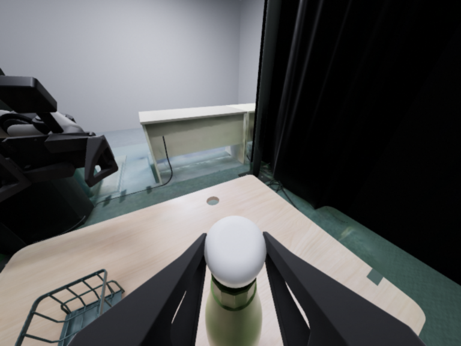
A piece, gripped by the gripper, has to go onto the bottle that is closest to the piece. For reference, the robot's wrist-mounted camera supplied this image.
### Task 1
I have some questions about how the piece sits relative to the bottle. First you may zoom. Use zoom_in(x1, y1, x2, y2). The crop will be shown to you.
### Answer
zoom_in(160, 190, 280, 310)
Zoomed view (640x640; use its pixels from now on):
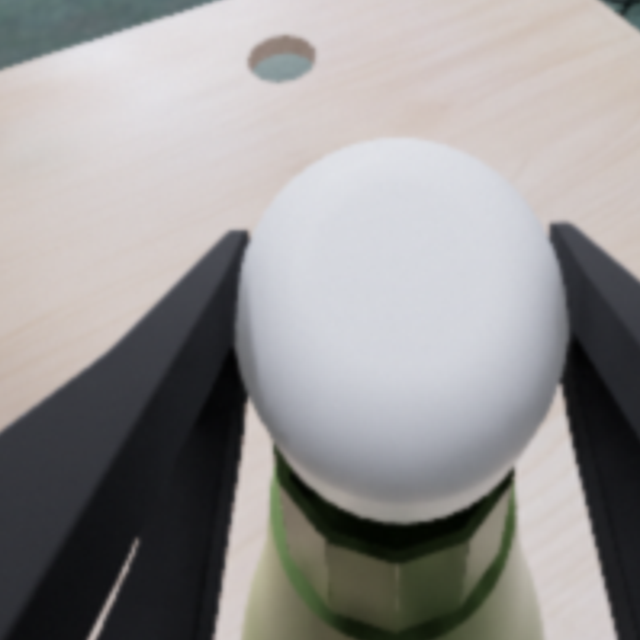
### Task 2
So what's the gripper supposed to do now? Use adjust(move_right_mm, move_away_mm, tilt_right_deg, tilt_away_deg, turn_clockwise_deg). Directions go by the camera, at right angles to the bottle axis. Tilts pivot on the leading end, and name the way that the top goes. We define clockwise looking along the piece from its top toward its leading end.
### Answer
adjust(-0.6, -5.4, 0, 15, 0)
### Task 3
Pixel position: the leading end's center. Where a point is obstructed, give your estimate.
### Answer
[399, 339]
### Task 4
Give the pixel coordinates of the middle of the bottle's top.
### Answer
[393, 408]
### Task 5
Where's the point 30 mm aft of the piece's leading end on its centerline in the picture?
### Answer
[402, 271]
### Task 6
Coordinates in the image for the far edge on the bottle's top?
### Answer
[397, 289]
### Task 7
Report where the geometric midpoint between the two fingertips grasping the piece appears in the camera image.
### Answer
[399, 261]
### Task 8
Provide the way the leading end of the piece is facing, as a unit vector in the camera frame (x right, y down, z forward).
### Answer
[0.01, 0.68, 0.73]
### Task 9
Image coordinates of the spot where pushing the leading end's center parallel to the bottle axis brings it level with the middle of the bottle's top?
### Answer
[398, 371]
